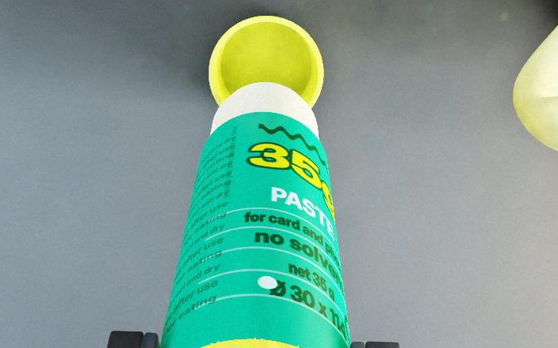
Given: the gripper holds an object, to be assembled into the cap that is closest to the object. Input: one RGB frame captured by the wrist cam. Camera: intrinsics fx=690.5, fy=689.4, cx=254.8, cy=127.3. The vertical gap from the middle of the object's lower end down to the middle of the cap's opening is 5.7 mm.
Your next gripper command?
Swing the object's tail end 17 degrees toward the top of the picture, pivoting on its leading end. Move the object 13 mm toward the top of the picture. Then slide it straight in.

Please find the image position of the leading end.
(264, 124)

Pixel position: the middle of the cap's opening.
(266, 73)

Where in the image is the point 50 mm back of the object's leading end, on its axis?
(260, 236)

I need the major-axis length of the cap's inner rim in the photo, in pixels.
104 px

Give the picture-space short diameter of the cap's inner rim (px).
101 px

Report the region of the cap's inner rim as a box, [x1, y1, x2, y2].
[214, 21, 317, 125]

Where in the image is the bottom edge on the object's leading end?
(265, 166)

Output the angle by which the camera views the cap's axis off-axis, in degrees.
5 degrees

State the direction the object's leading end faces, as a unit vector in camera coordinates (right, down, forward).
[0.03, -0.44, 0.90]

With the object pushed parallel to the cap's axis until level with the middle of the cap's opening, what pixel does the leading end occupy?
(264, 121)

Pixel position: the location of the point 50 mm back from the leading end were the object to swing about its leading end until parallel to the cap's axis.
(265, 167)
